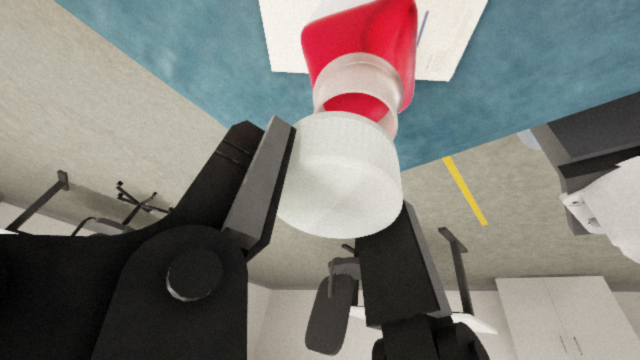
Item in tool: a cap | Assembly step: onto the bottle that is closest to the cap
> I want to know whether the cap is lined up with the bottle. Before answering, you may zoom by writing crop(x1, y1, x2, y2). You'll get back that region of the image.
crop(240, 30, 440, 230)
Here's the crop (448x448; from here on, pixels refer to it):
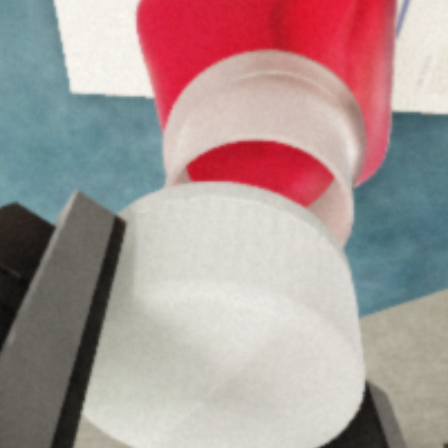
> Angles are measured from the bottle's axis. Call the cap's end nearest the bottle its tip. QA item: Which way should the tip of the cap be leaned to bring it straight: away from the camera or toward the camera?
The tip should be leaned 4° toward the camera.
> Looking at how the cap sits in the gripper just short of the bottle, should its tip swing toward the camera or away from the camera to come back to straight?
Its tip should swing 4° toward the camera.
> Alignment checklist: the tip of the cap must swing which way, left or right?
right
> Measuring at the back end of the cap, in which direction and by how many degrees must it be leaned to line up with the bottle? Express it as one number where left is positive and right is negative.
+2°
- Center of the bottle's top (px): (252, 224)
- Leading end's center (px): (215, 297)
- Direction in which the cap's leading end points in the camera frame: [0.13, -0.75, 0.64]
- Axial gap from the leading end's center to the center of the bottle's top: 18.6 mm
